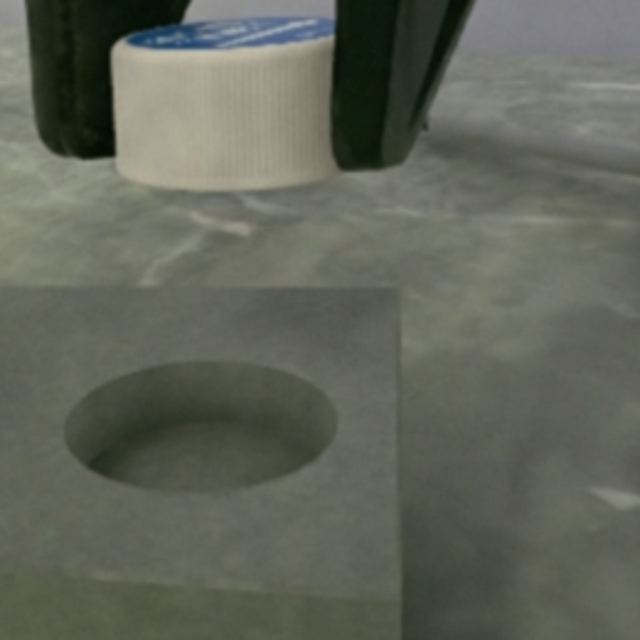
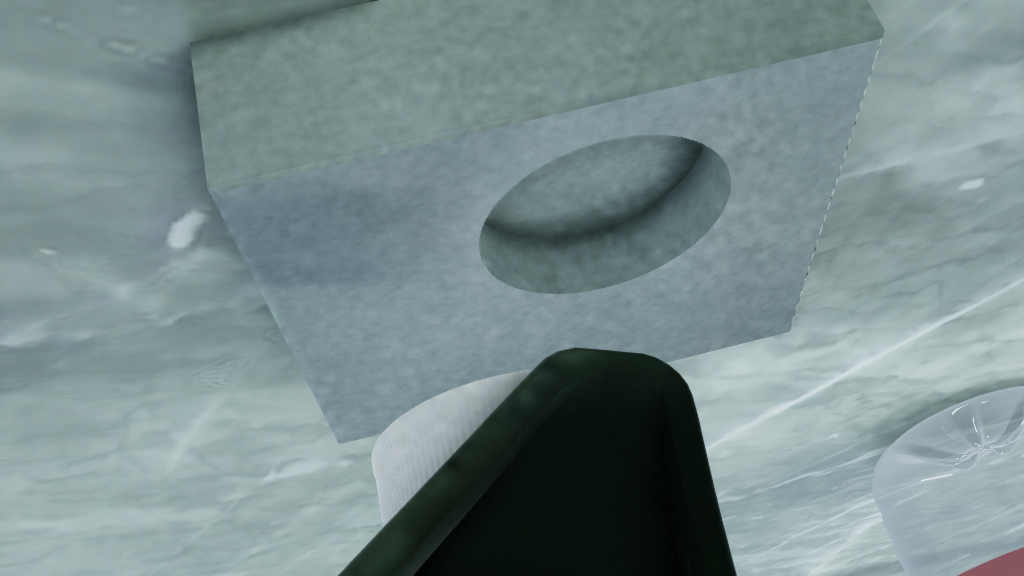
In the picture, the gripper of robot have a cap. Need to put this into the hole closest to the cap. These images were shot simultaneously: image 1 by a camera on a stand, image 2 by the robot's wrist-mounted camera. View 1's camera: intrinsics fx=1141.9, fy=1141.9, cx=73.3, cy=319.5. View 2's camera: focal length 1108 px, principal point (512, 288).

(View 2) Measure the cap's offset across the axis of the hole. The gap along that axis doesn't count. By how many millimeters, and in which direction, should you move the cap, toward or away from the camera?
5.9 mm away from the camera
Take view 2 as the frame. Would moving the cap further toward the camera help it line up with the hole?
No
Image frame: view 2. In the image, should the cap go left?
No
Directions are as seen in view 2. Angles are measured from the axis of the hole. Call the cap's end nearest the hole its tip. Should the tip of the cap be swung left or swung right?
It should be swung left.
